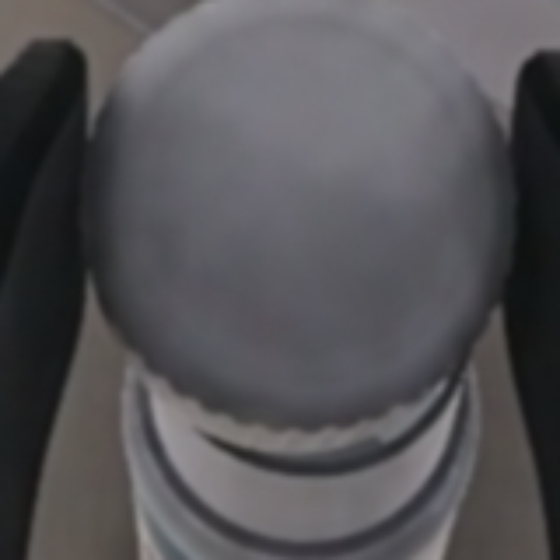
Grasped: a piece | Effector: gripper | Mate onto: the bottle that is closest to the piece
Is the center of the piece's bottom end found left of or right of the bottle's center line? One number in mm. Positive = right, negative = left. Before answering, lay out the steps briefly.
Bottom at [289, 235], bottle at [309, 301]
Gap along the axis ≈ 7.1 mm
Pushed straight on, it lands at [287, 272]
Its miss has a component of 24.4 px left
Scale that way ≈ 10.67 px/mm
Offset = 24.4 / 10.67 = 2.3 mm
Answer: -2.3
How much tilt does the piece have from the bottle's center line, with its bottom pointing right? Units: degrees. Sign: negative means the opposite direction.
-2
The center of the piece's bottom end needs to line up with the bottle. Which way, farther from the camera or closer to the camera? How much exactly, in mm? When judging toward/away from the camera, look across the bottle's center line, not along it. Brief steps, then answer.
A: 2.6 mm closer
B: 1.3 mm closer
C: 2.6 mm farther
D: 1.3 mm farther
Bottom at [289, 235], bottle at [309, 301]
Gap along the axis ≈ 7.1 mm
Pushed straight on, it lands at [287, 272]
Its miss has a component of 26.7 px farther from the camera
Scale that way ≈ 10.32 px/mm
Offset = 26.7 / 10.32 = 2.6 mm
Answer: A
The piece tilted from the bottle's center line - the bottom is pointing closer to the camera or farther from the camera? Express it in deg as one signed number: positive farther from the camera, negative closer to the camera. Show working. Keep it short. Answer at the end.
If it were straight, the piece would be seen about 27° from end-on
It's seen about 12° from end-on
Its top leans 27 - 12 = 15° closer to the camera, so its bottom points farther from the camera
Answer: 15
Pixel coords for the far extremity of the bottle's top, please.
[320, 152]
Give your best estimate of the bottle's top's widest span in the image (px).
333 px
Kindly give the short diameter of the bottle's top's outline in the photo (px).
321 px
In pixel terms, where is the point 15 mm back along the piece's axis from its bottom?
[297, 194]
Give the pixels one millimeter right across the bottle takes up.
10.8
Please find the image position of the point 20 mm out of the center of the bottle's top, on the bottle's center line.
[319, 191]
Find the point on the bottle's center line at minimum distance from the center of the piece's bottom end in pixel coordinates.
[312, 265]
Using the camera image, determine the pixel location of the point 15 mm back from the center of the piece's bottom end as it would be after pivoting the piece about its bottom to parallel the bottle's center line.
[295, 148]
